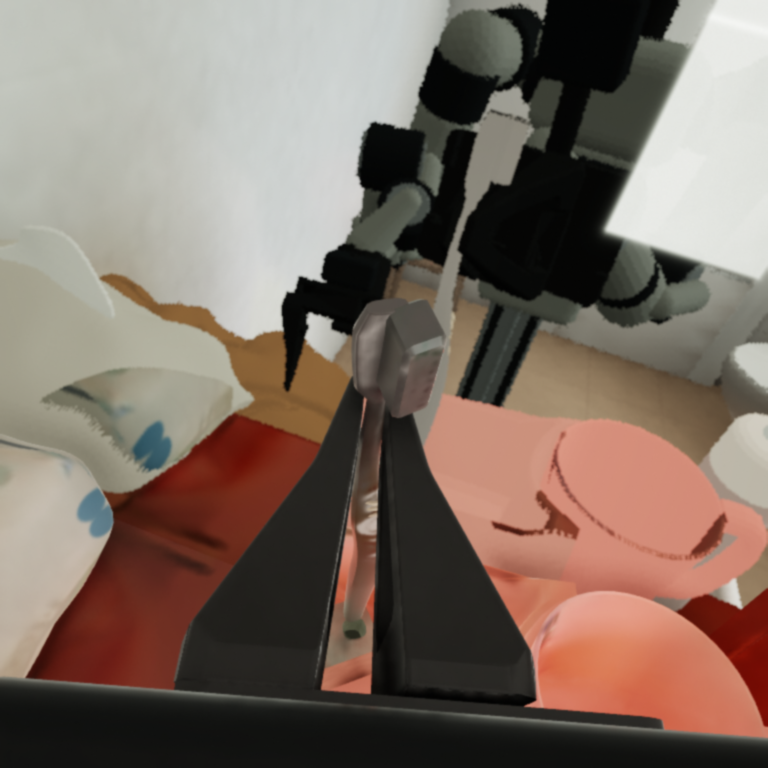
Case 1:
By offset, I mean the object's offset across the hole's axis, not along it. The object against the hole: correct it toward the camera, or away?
toward the camera
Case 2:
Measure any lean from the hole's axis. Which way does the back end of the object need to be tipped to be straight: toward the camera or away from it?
The back end needs to be tipped away from the camera.
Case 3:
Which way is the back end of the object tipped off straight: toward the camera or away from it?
The back end is tipped toward the camera.
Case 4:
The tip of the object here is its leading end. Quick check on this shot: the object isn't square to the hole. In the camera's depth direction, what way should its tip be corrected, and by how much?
Toward the camera, 12.3°
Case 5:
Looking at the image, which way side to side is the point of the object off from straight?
Right
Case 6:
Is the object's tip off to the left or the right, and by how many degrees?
The right, 2.3°
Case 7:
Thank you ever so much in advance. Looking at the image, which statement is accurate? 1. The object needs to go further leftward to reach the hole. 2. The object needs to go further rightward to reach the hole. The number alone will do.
2
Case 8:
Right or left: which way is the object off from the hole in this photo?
It's off to the left.
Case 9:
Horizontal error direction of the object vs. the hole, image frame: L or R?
L
